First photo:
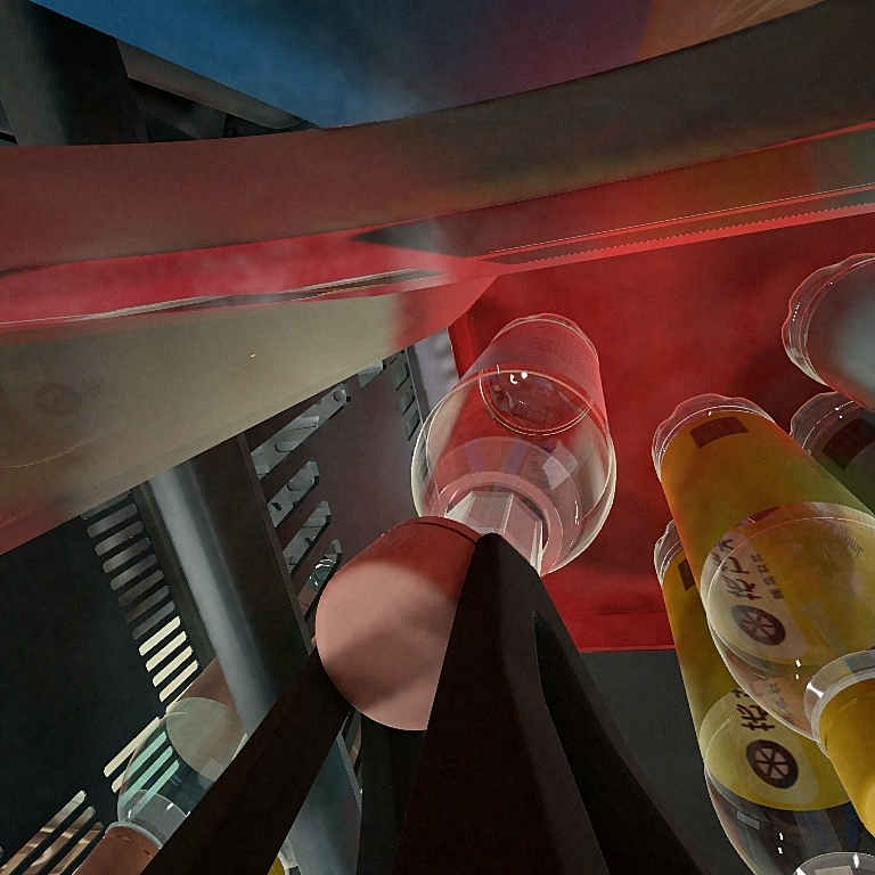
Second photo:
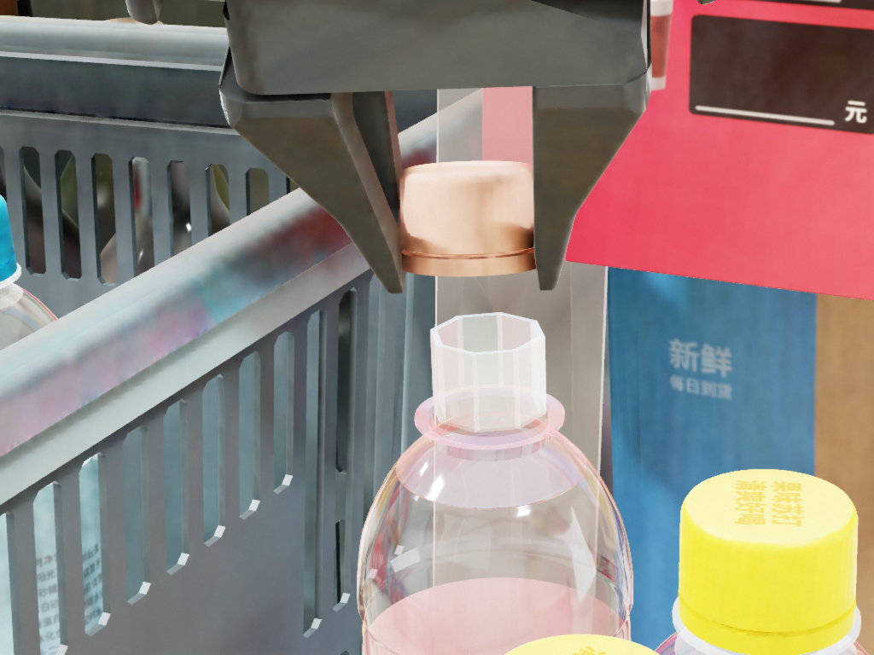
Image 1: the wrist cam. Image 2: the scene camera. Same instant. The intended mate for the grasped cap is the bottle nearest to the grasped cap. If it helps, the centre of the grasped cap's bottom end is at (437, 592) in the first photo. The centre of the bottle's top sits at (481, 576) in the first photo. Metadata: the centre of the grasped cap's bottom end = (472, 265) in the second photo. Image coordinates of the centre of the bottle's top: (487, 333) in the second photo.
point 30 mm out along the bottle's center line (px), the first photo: (452, 681)
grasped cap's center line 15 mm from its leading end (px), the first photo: (405, 631)
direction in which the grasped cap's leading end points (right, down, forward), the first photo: [0.34, -0.17, 0.92]
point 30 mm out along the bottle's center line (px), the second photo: (483, 194)
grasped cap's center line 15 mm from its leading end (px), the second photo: (470, 193)
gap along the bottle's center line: 12.5 mm
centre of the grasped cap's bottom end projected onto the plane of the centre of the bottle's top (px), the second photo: (473, 321)
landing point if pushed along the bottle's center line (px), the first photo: (451, 557)
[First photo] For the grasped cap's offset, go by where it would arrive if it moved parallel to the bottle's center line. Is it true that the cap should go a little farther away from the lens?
Yes
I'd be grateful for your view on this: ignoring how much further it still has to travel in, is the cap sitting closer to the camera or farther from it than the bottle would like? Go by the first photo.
closer
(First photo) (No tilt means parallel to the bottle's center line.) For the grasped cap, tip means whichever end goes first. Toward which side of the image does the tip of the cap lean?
Right
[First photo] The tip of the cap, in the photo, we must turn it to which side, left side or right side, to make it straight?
left
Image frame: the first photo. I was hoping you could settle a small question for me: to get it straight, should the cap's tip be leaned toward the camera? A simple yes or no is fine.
Yes
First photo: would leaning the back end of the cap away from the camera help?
yes
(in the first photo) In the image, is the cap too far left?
Yes
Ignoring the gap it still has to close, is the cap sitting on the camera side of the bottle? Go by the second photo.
No
